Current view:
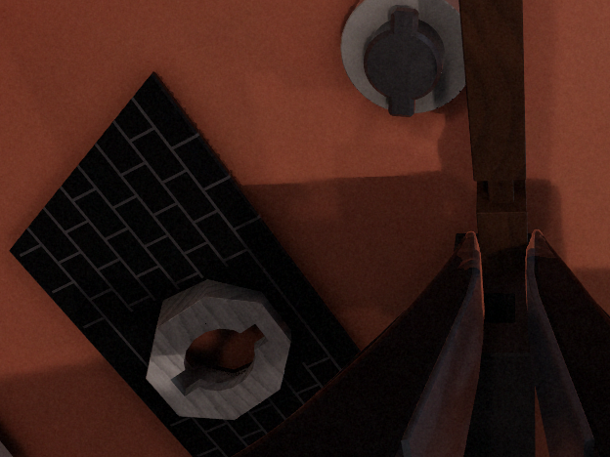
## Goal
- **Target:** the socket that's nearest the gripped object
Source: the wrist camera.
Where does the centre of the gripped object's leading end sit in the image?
(504, 253)
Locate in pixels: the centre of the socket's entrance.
(492, 307)
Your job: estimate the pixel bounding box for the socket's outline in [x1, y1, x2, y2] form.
[468, 293, 515, 322]
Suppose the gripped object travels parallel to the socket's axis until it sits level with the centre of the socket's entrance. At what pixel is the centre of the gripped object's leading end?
(506, 333)
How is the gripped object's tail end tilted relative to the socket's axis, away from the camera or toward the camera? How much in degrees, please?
Toward, 18°
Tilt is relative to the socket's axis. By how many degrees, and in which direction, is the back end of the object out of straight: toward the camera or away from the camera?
18°, toward the camera
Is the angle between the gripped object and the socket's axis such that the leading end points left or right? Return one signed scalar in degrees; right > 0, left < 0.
1
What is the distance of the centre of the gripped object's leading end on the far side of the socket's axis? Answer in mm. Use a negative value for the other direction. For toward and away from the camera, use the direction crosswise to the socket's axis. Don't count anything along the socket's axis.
-9.3
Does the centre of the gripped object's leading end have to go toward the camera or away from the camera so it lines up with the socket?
Away
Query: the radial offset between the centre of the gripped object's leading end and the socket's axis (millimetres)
9.8 mm
